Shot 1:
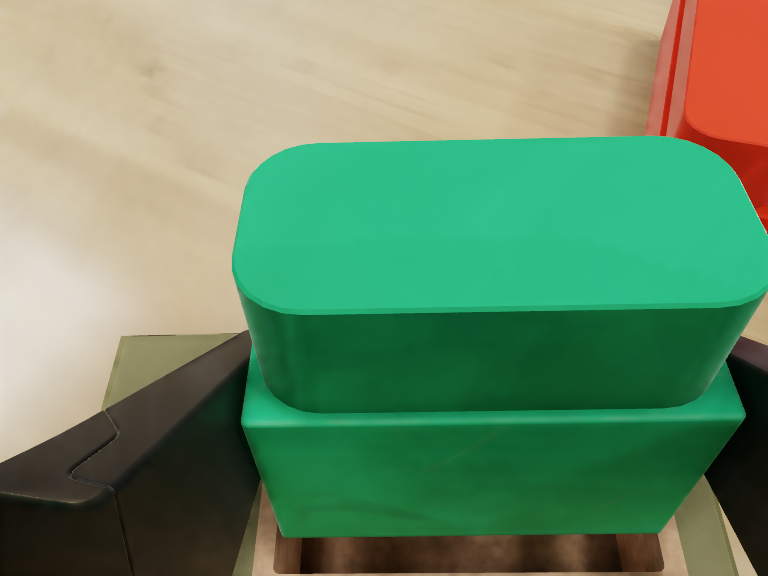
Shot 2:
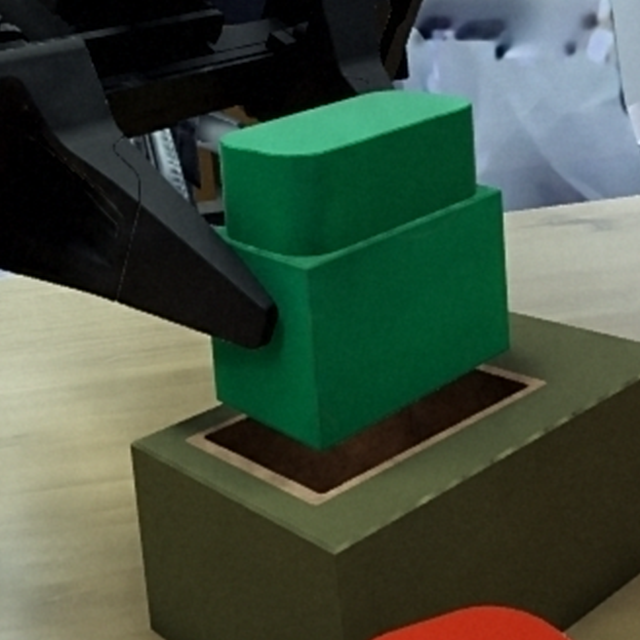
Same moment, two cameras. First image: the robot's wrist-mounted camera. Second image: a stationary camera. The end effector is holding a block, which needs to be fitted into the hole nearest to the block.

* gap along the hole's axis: 9.0 mm
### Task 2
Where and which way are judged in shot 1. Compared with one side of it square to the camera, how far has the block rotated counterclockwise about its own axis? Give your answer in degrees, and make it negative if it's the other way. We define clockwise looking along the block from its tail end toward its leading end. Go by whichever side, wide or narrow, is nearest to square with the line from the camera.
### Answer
11
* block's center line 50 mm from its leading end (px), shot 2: (351, 156)
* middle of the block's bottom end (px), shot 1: (463, 449)
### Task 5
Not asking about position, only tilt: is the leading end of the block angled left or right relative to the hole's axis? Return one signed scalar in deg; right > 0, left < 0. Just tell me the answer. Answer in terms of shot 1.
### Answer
-1
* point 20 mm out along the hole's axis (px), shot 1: (464, 426)
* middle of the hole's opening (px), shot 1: (460, 472)
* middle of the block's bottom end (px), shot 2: (366, 373)
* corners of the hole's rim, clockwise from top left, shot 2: (201, 437), (404, 347), (531, 385), (321, 495)
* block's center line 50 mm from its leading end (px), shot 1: (489, 261)
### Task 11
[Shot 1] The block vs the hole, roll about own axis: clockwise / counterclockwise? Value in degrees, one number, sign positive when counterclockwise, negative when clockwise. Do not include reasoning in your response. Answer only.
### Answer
1
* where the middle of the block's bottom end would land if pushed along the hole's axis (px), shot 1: (462, 468)
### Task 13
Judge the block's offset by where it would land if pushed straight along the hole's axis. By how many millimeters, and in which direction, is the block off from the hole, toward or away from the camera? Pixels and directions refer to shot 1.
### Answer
0.8 mm away from the camera
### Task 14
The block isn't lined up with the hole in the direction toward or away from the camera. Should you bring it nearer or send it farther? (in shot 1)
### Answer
Nearer
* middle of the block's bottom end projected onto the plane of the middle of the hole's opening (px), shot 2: (370, 412)
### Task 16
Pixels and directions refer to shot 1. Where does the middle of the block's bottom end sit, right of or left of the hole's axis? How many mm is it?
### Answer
right, 0.3 mm
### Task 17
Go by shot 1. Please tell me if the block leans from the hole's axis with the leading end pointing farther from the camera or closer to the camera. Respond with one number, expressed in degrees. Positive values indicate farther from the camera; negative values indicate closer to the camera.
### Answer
-4
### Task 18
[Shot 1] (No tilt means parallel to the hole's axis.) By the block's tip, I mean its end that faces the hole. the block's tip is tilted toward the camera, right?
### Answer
yes
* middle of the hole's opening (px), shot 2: (369, 410)
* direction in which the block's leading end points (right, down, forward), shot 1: [0.02, 0.65, 0.76]
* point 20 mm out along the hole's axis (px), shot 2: (360, 323)
